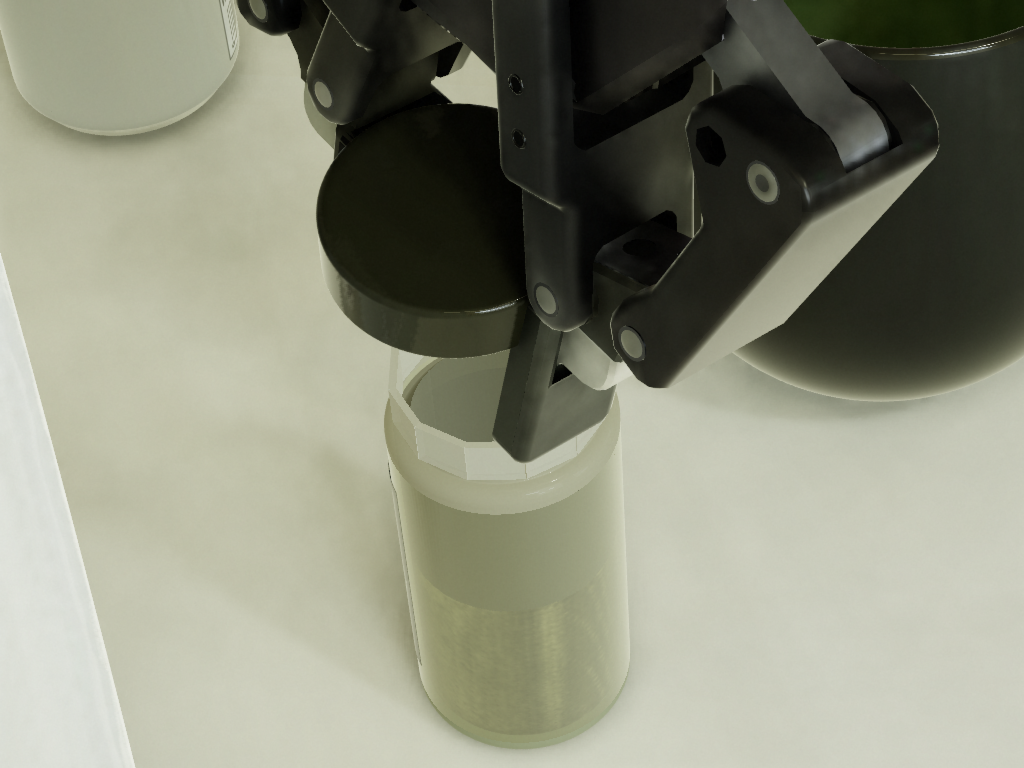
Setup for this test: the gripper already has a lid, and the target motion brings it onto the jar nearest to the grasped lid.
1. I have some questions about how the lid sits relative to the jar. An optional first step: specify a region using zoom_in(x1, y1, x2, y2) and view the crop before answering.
zoom_in(240, 60, 740, 560)
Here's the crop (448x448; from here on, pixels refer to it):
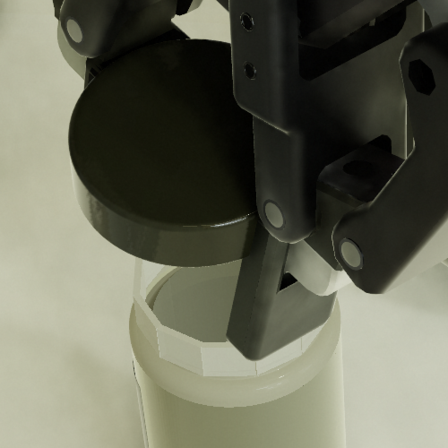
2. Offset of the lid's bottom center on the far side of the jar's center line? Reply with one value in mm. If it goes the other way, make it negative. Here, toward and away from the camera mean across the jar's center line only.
-3
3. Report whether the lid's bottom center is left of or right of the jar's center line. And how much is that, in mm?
5 mm left
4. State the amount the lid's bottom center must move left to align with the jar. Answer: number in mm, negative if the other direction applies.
-5
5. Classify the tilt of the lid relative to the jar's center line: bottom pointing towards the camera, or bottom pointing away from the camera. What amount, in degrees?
7° away
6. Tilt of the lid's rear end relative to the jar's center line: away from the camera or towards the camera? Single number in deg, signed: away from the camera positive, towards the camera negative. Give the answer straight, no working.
-7
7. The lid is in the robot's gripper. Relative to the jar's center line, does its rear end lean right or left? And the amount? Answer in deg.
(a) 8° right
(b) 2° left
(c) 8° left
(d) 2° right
d
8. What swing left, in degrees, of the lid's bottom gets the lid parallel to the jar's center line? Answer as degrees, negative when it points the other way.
-2
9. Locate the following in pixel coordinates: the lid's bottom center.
(193, 170)
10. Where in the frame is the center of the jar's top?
(230, 274)
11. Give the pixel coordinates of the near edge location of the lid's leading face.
(202, 267)
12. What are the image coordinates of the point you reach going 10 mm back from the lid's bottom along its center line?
(192, 135)
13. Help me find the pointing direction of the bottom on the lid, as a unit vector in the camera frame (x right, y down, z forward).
[0.01, 0.58, 0.81]
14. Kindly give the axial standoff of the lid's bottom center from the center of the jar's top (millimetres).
32
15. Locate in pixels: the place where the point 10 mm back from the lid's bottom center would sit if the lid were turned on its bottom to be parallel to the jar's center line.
(189, 130)
